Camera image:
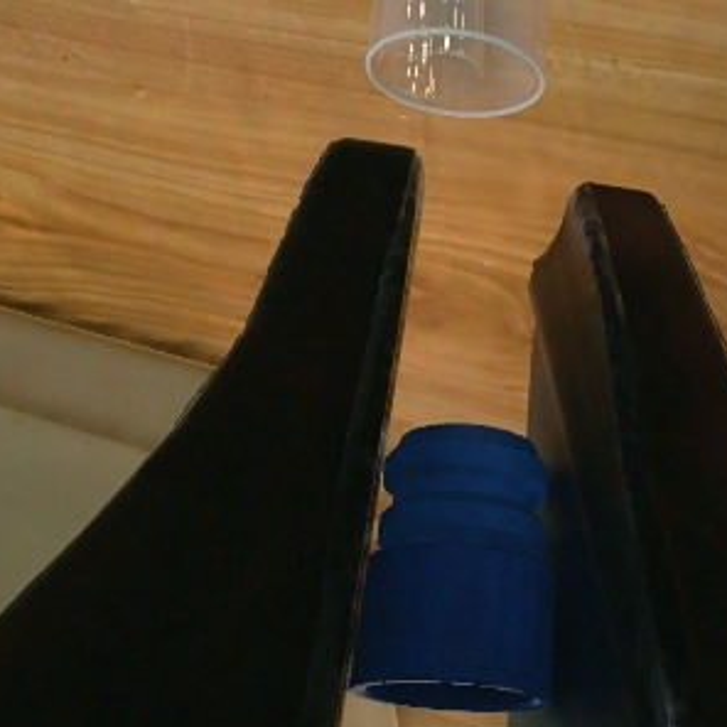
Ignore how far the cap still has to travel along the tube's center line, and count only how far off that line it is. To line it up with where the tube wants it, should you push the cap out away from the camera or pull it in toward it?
Pull in
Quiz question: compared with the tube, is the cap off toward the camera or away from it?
Away from it
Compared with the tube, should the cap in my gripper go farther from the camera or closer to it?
It should go closer to the camera.
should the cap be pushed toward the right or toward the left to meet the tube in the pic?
toward the left
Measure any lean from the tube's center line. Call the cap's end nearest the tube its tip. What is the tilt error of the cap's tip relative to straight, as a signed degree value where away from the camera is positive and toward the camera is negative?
+10°
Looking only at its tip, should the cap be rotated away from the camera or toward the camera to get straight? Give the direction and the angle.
Toward the camera, 10°
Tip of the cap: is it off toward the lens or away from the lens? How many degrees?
Away from the lens, 10°
